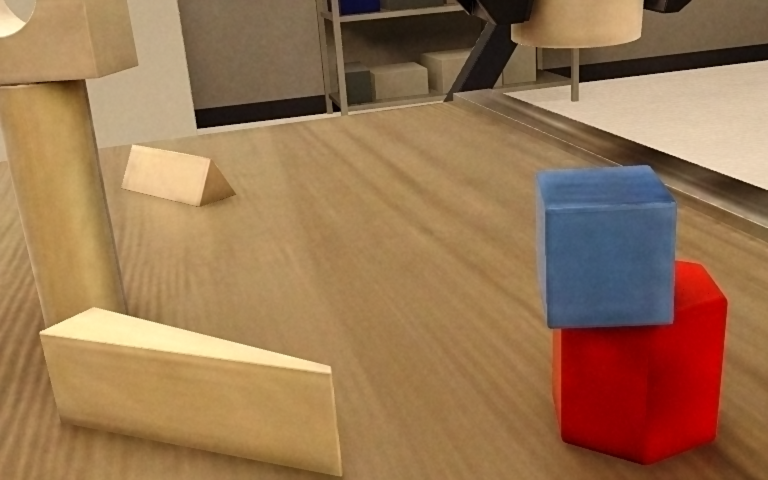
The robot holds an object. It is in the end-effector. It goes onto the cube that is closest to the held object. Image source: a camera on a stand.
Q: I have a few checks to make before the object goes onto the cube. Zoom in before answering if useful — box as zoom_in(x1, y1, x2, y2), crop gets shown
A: zoom_in(390, 0, 730, 340)
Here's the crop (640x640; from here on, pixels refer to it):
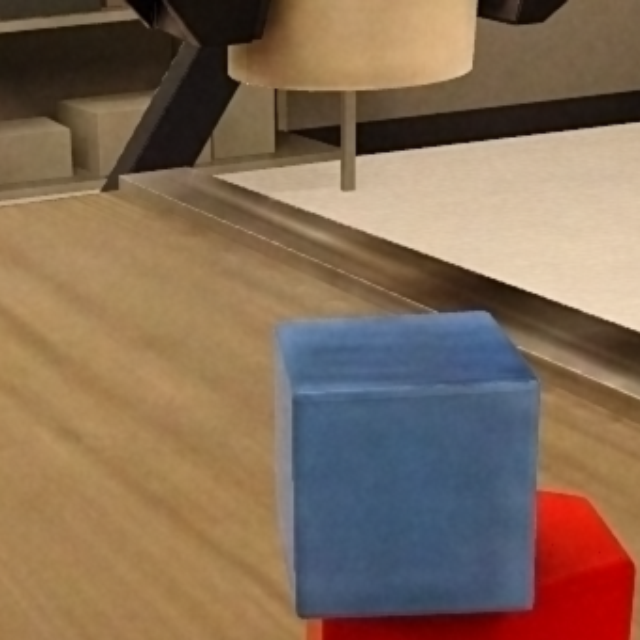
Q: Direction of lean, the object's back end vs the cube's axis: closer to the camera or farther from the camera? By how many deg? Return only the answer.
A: 2.3 deg closer
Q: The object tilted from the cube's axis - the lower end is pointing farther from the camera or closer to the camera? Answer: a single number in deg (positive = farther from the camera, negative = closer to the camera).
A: 2.3
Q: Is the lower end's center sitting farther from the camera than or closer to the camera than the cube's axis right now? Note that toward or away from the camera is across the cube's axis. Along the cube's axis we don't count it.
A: farther
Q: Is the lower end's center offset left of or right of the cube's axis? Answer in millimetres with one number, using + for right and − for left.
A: -6.3
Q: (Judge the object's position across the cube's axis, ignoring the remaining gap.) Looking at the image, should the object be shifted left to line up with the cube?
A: No
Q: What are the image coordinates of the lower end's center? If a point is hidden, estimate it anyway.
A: (347, 69)
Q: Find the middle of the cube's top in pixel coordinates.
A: (398, 346)
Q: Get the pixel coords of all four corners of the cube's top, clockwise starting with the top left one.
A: (270, 318), (490, 307), (550, 379), (291, 391)
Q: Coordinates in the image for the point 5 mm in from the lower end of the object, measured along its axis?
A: (348, 27)
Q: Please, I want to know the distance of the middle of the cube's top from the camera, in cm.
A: 19.6 cm
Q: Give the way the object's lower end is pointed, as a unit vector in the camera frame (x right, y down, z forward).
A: [0.06, 0.92, 0.38]
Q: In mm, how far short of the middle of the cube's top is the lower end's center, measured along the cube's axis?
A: 31.7 mm
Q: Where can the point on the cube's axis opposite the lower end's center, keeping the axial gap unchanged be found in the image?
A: (402, 79)
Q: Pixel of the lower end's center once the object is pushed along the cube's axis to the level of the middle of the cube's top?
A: (346, 321)
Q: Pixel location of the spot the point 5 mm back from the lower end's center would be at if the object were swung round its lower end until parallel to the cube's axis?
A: (347, 27)
